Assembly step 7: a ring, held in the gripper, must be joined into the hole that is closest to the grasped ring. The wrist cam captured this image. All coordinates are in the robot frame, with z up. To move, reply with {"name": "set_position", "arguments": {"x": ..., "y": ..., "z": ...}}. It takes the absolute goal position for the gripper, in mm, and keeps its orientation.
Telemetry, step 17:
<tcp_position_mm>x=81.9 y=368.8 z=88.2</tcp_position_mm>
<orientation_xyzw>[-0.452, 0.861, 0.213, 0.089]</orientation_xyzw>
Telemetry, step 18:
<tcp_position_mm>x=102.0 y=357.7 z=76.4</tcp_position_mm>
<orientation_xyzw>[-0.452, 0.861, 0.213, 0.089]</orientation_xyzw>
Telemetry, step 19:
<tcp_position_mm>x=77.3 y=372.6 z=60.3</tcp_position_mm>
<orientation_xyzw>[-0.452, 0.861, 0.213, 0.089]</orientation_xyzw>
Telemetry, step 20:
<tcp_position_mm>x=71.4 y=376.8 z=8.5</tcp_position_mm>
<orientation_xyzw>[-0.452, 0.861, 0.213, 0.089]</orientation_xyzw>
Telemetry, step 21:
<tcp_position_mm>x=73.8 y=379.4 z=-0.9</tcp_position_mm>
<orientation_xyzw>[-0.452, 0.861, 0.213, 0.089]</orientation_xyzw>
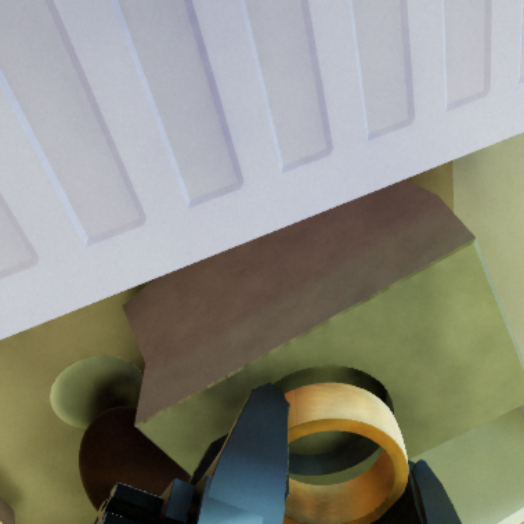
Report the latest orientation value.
[-0.452, 0.861, 0.213, 0.089]
